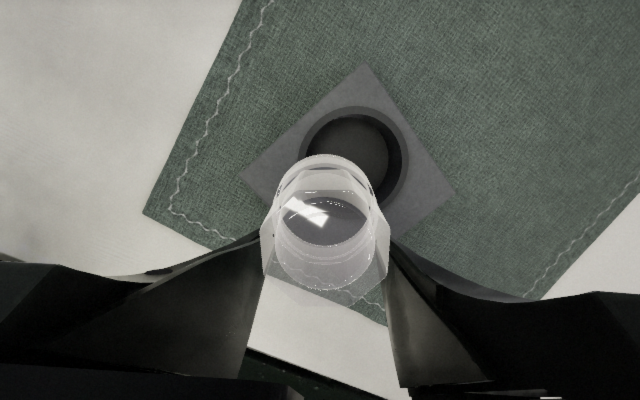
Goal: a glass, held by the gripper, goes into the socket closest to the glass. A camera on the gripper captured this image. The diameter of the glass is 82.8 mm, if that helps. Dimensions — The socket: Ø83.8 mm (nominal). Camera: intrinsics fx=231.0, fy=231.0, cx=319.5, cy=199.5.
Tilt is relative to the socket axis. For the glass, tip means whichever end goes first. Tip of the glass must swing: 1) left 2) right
1
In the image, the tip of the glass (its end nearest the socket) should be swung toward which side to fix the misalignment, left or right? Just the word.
left
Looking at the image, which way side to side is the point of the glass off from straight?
Right
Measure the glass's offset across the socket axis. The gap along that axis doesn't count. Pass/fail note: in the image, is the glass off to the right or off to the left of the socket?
Off to the left
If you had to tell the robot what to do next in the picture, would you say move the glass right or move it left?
I'd say move it right.
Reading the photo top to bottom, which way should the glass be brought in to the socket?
Toward the top
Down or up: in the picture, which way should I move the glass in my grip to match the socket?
up
